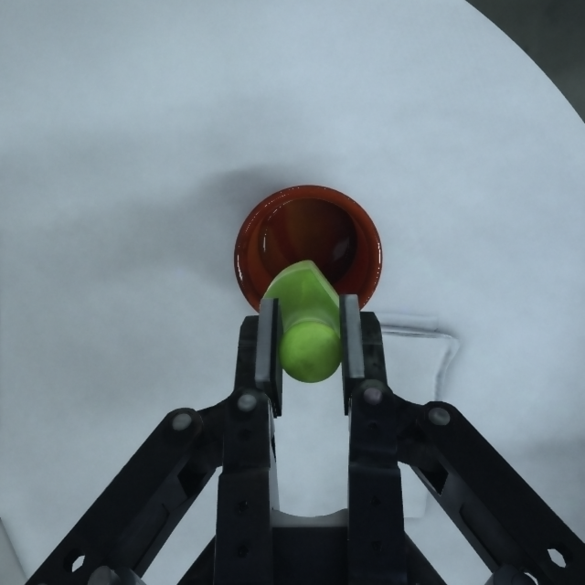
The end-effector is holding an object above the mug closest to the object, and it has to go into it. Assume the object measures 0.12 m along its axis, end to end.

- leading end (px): (309, 288)
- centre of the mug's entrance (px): (307, 261)
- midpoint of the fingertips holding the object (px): (308, 315)
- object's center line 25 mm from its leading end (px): (309, 296)
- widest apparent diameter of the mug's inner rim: 136 px
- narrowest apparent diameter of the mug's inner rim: 133 px
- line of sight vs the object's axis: 10°
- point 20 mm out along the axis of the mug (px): (307, 268)

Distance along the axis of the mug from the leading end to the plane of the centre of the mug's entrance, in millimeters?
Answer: Hard to tell when looking along the axis: probably 5 to 34 mm. A look from the side would settle it.
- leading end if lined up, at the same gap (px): (307, 267)

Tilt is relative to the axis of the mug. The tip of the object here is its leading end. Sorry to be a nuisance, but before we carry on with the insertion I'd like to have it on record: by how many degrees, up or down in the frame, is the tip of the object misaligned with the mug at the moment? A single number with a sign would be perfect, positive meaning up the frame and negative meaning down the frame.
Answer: -4°

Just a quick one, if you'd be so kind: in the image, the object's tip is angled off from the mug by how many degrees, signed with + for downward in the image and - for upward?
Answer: +4°

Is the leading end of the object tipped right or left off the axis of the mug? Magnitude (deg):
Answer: 1° right

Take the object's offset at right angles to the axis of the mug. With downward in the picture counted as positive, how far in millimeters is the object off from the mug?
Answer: +12 mm

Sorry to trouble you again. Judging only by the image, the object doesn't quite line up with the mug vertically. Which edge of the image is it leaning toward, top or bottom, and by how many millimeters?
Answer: Bottom, 12 mm
